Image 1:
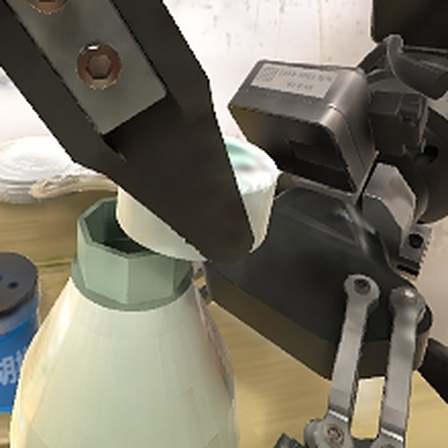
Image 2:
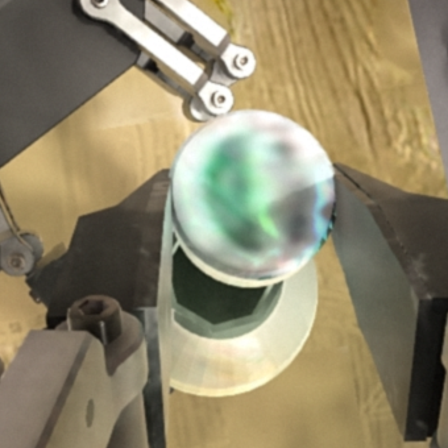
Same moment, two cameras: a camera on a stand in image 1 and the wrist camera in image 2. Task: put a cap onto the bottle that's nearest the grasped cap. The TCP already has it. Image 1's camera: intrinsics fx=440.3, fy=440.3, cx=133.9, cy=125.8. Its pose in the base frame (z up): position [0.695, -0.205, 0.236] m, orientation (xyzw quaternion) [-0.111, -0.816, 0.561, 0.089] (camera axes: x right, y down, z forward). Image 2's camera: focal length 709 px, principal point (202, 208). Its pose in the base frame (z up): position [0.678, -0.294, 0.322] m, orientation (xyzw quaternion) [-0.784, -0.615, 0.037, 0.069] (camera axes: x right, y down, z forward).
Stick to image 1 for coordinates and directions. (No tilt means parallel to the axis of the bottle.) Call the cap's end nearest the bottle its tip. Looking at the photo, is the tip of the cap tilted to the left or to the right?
To the left.
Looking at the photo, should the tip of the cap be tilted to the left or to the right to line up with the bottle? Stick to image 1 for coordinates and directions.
To the right.
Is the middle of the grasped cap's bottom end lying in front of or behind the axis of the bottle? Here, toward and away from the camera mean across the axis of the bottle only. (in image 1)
In front
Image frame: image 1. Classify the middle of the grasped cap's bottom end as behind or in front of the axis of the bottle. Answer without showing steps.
In front
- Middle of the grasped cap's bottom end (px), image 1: (190, 218)
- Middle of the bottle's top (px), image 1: (134, 222)
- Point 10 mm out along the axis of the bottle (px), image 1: (135, 181)
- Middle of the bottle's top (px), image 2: (221, 268)
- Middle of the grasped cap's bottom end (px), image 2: (248, 208)
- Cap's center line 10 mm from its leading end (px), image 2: (251, 197)
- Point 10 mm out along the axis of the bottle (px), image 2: (224, 264)
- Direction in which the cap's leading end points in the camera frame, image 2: [0.00, 0.21, 0.98]
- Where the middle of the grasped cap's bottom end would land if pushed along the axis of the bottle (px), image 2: (246, 211)
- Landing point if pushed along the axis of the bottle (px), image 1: (188, 235)
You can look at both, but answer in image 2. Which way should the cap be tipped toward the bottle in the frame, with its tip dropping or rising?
rising
